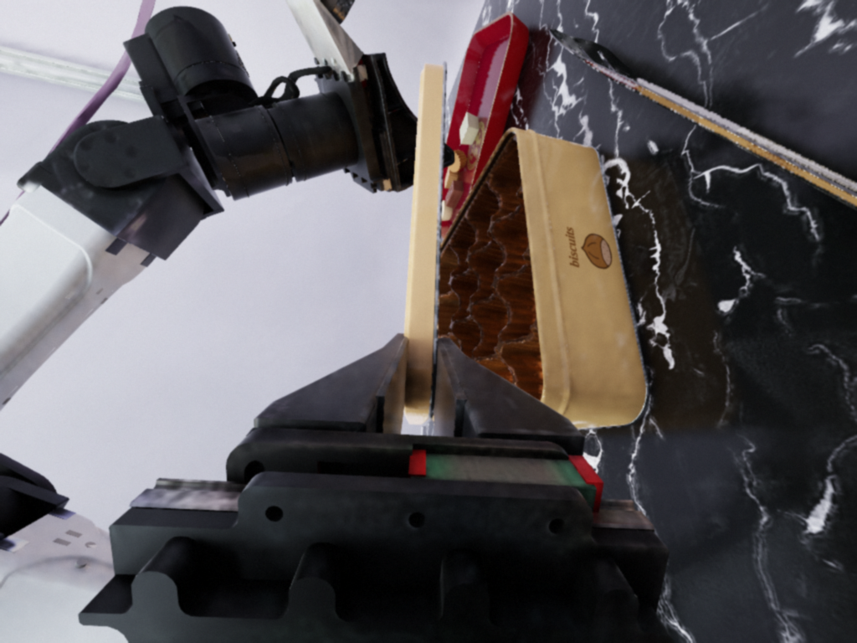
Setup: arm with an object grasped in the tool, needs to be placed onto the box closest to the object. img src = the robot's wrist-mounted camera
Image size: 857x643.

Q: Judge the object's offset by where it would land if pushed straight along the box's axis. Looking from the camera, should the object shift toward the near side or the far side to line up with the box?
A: Far side
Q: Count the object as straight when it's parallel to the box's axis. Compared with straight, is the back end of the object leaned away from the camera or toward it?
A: Away from the camera
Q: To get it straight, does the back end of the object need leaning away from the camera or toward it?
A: Toward the camera
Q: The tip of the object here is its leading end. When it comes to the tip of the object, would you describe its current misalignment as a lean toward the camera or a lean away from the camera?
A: Toward
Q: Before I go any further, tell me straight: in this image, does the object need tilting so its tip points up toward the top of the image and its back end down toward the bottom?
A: No
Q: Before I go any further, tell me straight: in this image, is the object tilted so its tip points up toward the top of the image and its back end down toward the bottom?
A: Yes
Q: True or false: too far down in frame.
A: False
